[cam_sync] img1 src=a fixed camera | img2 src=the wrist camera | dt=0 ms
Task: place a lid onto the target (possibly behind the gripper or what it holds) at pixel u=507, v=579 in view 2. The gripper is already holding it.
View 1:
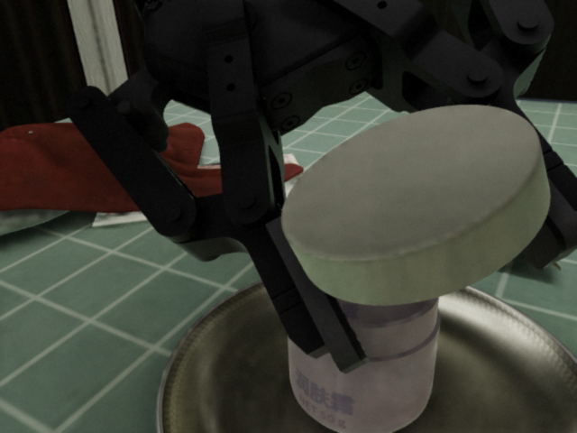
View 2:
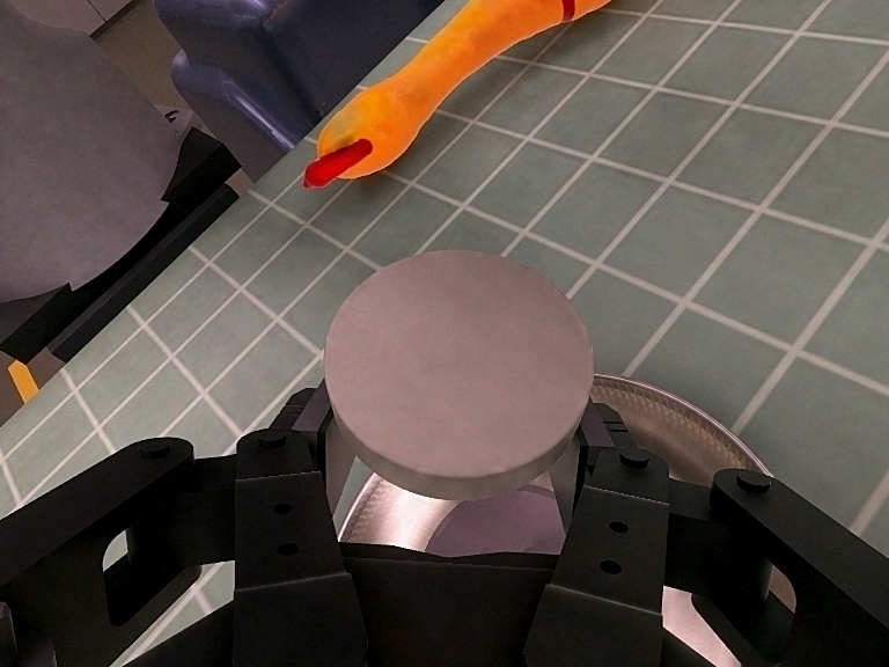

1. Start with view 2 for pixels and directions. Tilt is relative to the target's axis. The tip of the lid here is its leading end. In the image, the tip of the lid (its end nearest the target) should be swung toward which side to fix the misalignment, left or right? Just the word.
right

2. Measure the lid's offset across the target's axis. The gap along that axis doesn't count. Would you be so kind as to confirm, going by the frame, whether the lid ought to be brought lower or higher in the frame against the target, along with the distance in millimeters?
Lower, 30.8 mm

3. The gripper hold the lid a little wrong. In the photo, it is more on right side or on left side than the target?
Right side

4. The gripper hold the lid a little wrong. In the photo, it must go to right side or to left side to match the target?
Left side
